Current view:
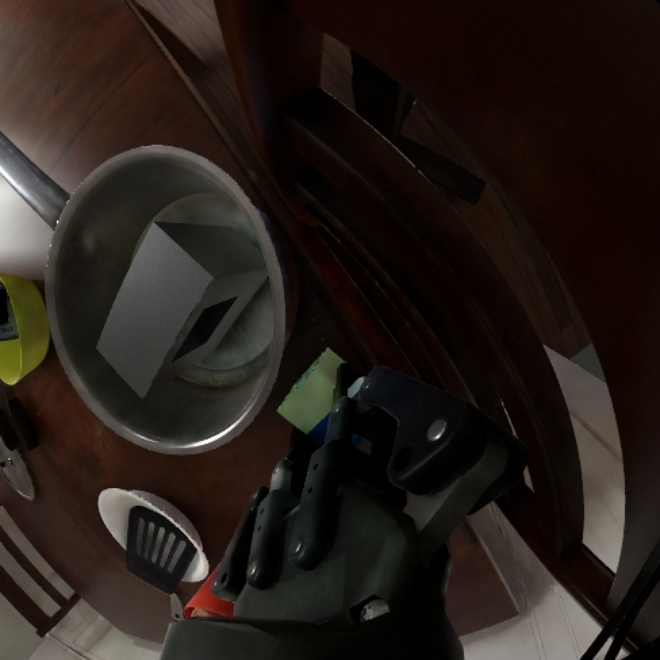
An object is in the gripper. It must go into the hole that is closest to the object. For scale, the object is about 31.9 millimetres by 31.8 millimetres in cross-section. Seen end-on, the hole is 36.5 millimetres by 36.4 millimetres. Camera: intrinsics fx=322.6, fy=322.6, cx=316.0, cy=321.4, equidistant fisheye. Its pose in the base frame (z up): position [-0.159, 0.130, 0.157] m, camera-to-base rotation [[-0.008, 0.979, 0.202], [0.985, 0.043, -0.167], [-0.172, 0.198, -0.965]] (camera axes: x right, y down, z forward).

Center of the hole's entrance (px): (205, 327)
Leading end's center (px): (303, 378)
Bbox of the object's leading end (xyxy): [276, 346, 327, 411]
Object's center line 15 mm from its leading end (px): (325, 396)
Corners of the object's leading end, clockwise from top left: (327, 346), (314, 369), (276, 411), (294, 384)
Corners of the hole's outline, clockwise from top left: (204, 308), (238, 295), (206, 342), (170, 363)
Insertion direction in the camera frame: [-0.76, -0.65, 0.00]
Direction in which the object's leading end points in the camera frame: [-0.77, -0.64, 0.00]
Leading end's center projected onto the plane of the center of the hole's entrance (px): (224, 309)
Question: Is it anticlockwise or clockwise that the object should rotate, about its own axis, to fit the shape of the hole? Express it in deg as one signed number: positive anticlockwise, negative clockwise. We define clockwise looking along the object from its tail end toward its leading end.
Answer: -2
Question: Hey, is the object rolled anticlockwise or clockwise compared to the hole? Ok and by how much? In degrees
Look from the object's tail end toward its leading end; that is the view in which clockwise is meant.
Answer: Anticlockwise, 2°
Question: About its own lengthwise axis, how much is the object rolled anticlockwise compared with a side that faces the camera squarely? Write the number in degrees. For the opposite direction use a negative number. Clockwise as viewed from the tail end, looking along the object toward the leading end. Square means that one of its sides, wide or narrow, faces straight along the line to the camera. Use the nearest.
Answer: 29
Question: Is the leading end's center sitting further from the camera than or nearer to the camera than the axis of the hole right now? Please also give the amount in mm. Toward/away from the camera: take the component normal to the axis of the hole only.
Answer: Unclear from this view: somewhere between 2.0 mm nearer and 11.0 mm further. A closer look or another angle would help.
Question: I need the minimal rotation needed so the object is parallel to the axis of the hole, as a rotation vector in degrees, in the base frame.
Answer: [0, 0, -1]
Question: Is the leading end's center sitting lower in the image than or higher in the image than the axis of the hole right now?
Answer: Higher
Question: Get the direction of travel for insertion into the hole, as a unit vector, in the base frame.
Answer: [-0.63, -0.77, 0.00]
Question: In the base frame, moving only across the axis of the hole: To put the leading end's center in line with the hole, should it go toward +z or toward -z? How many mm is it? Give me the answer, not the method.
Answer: +z, 9.3 mm
